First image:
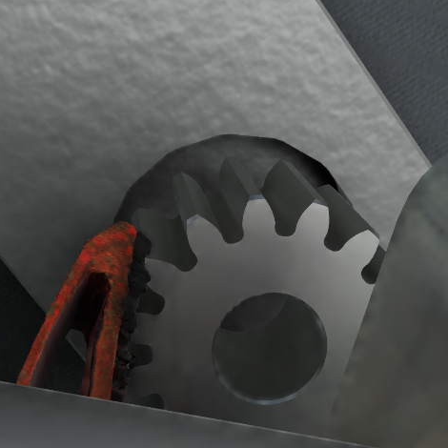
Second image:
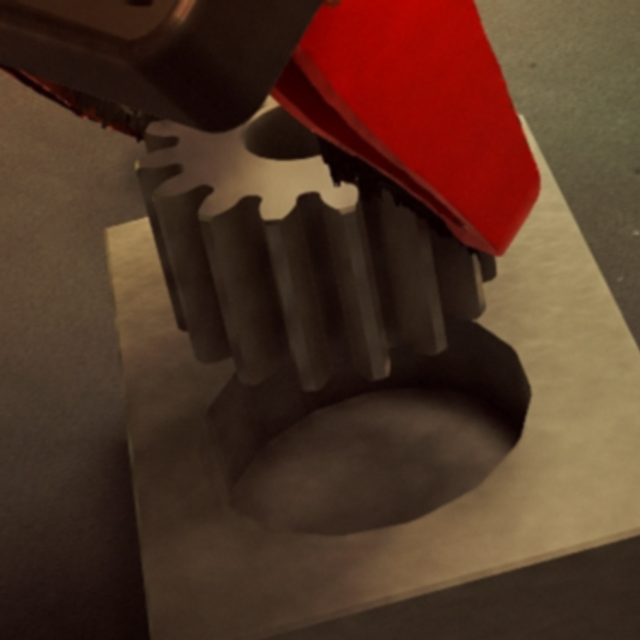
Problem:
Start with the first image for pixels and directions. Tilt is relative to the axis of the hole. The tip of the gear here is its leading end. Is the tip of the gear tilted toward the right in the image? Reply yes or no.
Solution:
no
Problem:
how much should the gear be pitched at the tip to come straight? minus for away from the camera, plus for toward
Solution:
+2°
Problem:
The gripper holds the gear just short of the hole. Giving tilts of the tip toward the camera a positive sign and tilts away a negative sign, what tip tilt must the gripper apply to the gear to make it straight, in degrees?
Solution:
+2°
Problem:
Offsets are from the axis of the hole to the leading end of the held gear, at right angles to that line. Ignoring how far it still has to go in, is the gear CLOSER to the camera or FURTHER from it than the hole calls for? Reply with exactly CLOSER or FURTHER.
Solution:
CLOSER
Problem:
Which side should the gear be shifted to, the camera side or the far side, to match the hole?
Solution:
The far side, 3 mm.
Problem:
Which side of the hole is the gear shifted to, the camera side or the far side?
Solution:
The camera side, 3 mm.
